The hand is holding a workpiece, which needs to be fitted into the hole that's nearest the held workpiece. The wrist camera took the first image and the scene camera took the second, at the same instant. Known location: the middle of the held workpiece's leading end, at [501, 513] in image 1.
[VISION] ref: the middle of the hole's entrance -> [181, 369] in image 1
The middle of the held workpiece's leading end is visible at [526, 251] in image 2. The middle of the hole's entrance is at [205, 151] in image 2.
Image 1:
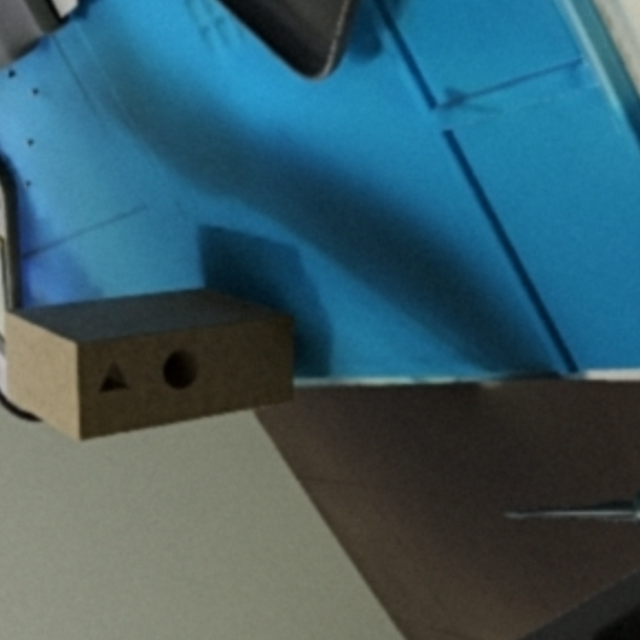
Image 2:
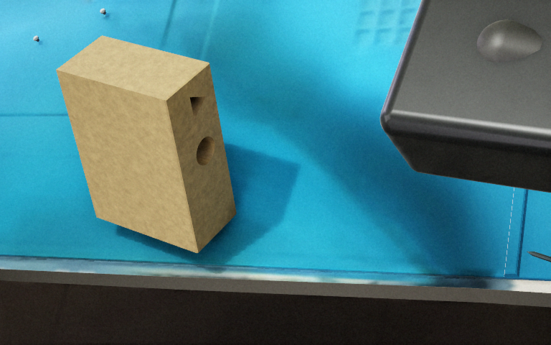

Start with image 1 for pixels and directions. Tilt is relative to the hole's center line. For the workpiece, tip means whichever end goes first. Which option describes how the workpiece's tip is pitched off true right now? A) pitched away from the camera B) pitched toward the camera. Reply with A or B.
B

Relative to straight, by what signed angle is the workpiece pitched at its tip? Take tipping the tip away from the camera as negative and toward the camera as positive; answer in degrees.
+7.6°

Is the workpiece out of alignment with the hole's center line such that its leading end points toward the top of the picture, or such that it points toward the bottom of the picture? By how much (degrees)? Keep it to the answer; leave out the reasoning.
down, 19.9°

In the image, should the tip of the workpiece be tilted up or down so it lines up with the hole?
up

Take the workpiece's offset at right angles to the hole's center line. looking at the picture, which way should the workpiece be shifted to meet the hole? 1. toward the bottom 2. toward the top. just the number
2

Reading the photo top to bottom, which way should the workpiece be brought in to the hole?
Toward the top
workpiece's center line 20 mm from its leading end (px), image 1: [602, 511]
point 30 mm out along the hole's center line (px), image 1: [246, 396]
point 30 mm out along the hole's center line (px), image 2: [281, 173]
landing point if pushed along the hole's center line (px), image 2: [201, 152]
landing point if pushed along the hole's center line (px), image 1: [178, 378]

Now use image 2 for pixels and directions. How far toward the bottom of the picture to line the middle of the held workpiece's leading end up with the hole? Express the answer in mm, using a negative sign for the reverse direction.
-1
